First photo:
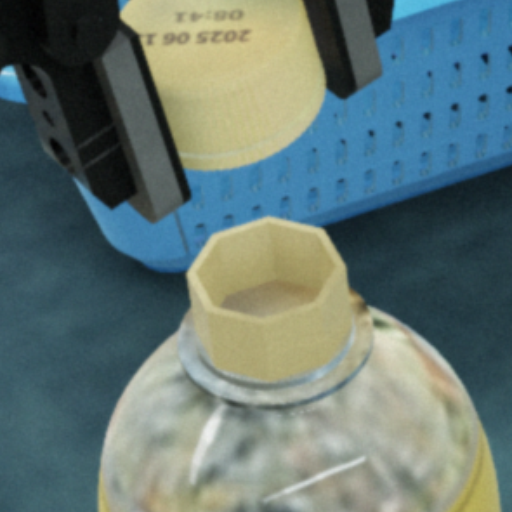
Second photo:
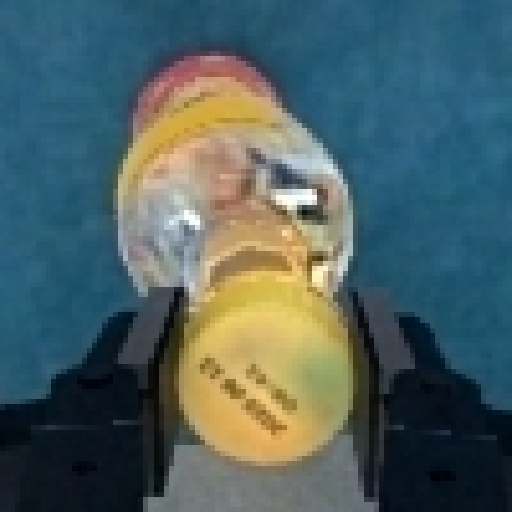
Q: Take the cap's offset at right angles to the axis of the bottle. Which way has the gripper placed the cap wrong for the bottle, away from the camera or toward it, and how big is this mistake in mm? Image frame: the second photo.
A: Toward the camera, 2.9 mm.
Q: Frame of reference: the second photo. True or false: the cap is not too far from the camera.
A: True
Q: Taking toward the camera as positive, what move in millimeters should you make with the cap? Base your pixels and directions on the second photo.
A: -2.9 mm
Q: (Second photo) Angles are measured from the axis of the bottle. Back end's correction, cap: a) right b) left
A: a
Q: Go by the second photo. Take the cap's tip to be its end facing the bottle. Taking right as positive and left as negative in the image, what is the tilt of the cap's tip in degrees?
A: 7°
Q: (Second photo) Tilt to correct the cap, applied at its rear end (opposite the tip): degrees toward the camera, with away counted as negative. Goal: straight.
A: -2°
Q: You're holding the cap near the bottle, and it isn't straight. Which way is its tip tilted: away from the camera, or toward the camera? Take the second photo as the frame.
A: away
